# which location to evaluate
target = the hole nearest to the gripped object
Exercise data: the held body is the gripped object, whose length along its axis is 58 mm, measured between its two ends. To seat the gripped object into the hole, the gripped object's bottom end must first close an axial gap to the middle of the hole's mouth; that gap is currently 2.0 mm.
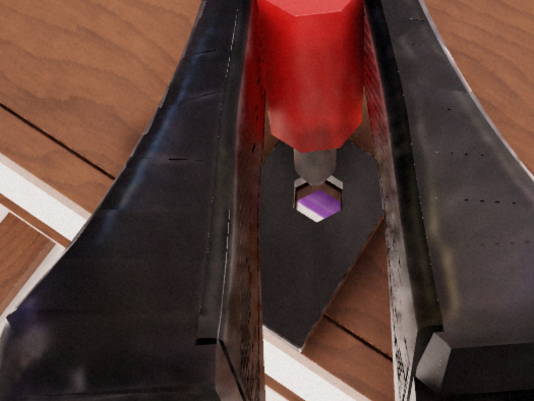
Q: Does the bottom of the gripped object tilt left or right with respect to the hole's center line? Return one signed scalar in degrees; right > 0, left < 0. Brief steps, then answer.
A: Bottom at (315, 177)
50 mm back along its center line: (311, 9)
If it were straight, that would be at (313, 74)
The difference has a component of 2.0 px left
At about 6.7 px/mm, that's 2.0 / 6.7 = 0.3 mm
Its back end leans asin(0.3 / 50) = 0° that way
Answer: 0
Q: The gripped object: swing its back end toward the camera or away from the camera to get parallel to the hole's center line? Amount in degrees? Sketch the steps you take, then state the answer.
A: Bottom at (315, 177)
50 mm back along its center line: (311, 9)
If it were straight, that would be at (313, 74)
The difference has a component of 69.6 px away from the camera
At about 6.02 px/mm, that's 69.6 / 6.02 = 11.6 mm
Its back end leans asin(11.6 / 50) = 13° that way, so its bottom points toward the camera
Answer: toward, 13°
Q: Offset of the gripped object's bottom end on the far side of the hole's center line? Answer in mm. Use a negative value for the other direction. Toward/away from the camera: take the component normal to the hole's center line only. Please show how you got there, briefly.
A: Bottom at (315, 177), hole at (318, 195)
Gap along the axis ≈ 2.0 mm
Pushed straight in, it lands at (315, 180)
Its miss has a component of 14.9 px away from the camera
Scale that way ≈ 4.86 px/mm
Offset = 14.9 / 4.86 = 3.1 mm
Answer: 3.1
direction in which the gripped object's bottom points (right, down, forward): [-0.01, 0.62, 0.79]
